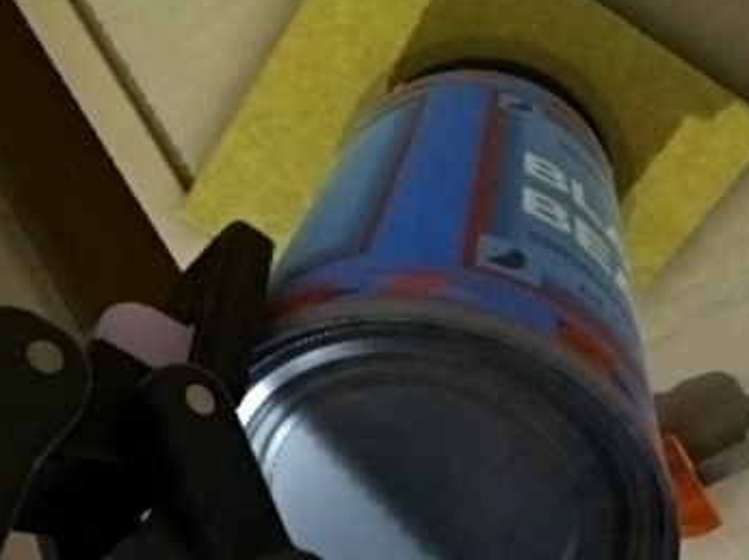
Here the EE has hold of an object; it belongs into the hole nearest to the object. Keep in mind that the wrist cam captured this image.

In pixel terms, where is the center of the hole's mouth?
(479, 185)

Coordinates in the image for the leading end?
(472, 202)

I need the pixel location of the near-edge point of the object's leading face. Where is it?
(522, 78)

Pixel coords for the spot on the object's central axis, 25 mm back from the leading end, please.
(464, 246)

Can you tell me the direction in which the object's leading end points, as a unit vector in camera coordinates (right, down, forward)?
[0.16, -0.38, 0.91]

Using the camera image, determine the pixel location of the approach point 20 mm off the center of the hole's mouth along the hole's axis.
(472, 204)

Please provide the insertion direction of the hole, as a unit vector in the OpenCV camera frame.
[0.19, -0.22, 0.96]

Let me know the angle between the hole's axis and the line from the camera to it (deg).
15

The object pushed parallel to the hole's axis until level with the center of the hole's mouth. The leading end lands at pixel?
(479, 184)

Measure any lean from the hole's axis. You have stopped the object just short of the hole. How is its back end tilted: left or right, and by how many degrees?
Right, 5°

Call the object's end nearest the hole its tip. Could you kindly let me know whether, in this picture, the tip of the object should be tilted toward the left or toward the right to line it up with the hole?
The tip should be tilted toward the right.

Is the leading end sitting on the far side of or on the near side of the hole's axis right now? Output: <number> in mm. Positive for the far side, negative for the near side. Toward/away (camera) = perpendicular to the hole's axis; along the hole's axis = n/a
-0.3

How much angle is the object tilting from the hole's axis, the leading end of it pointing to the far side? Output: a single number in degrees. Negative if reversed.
-9

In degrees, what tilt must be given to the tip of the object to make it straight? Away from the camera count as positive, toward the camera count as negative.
+9°
